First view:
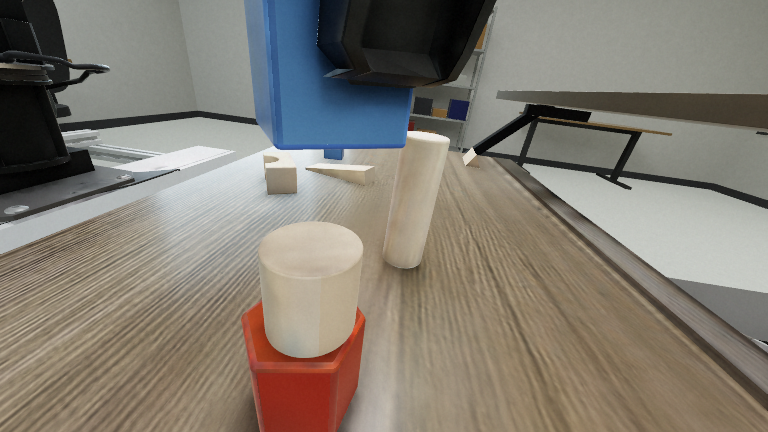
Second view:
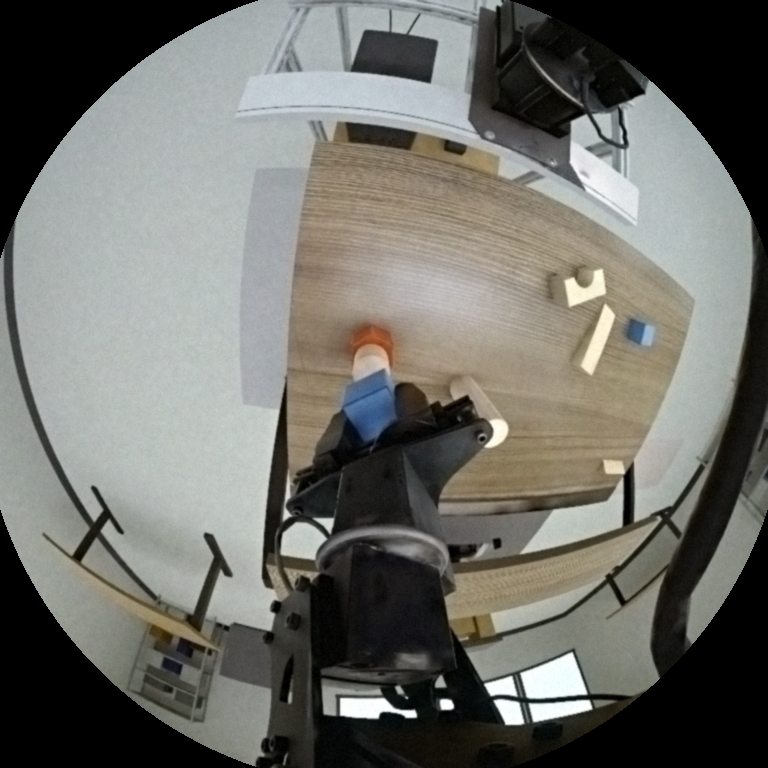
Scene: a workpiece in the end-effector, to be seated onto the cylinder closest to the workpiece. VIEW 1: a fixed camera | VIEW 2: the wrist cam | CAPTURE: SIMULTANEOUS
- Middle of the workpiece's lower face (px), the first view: x=326, y=135
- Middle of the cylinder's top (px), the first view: x=313, y=244
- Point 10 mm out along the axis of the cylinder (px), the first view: x=313, y=212
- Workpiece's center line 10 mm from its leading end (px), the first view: x=326, y=90
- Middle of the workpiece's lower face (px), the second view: x=374, y=394
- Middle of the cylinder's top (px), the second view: x=371, y=373
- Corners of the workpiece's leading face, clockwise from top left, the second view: x=344, y=386, x=384, y=367, x=403, y=401, x=364, y=419
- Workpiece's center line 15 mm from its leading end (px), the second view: x=374, y=404
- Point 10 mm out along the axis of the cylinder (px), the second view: x=371, y=378
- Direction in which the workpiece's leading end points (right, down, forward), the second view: [-0.05, -0.40, 0.92]
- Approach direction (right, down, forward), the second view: [-0.05, -0.41, 0.91]
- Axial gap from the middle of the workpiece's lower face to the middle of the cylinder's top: 30 mm
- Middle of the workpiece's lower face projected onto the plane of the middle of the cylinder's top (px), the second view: x=373, y=376
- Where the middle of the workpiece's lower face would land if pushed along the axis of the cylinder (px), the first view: x=323, y=241
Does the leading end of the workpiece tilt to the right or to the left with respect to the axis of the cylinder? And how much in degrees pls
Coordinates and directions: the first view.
Right, 1°
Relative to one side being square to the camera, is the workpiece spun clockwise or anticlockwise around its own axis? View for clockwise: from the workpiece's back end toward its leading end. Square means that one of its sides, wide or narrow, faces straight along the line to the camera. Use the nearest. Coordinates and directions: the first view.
Anticlockwise
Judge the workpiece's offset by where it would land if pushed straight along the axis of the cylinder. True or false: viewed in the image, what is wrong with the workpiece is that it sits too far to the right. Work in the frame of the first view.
True
